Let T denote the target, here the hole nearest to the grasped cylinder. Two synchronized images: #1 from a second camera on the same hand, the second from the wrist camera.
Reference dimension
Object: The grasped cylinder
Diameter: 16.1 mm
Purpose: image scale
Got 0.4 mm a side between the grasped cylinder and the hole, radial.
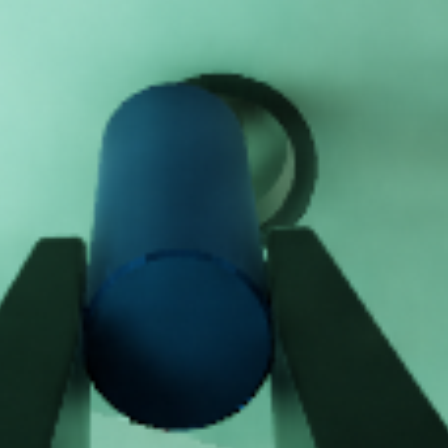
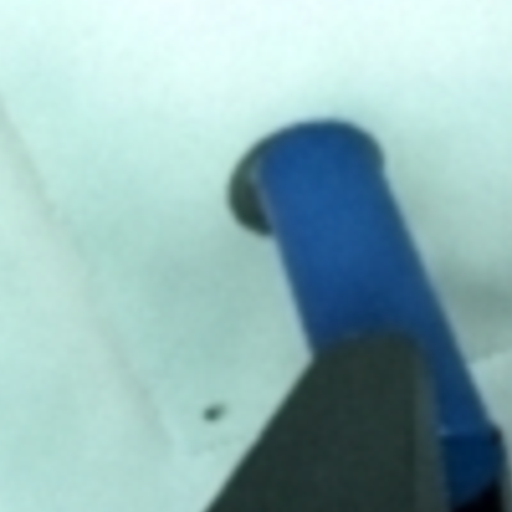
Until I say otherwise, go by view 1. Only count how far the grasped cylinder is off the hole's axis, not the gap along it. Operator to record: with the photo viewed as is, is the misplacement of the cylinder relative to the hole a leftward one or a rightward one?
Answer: Leftward

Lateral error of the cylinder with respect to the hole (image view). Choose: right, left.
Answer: Left

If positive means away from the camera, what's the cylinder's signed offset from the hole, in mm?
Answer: -4 mm

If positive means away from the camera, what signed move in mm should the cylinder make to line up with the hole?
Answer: +4 mm

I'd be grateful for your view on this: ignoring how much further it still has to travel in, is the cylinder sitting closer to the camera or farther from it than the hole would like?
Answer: closer
